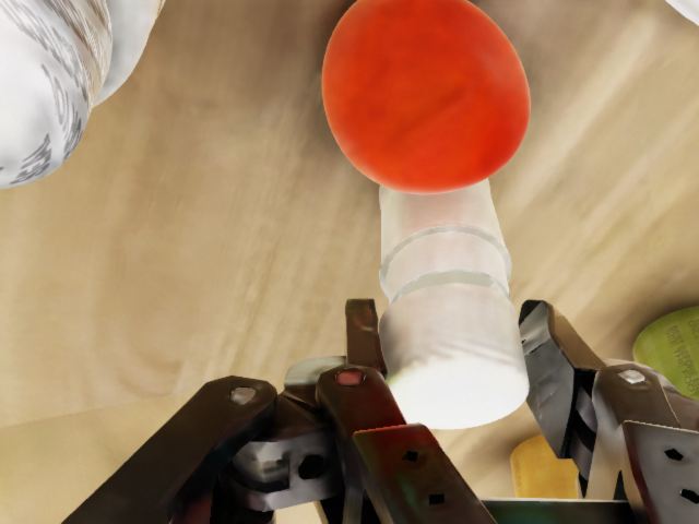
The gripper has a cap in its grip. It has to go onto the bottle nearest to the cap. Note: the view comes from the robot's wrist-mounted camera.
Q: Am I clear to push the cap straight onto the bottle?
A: No. Tilt the cap's back end 6 degrees to the near side, pivoting on its leading end. Shift the cap 1.1 mm right. Then slide it straight on.
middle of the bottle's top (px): (449, 311)
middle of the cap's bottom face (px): (446, 324)
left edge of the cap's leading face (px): (378, 332)
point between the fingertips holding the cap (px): (441, 331)
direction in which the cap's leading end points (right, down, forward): [-0.02, -0.77, 0.63]
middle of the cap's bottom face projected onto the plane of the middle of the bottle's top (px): (445, 313)
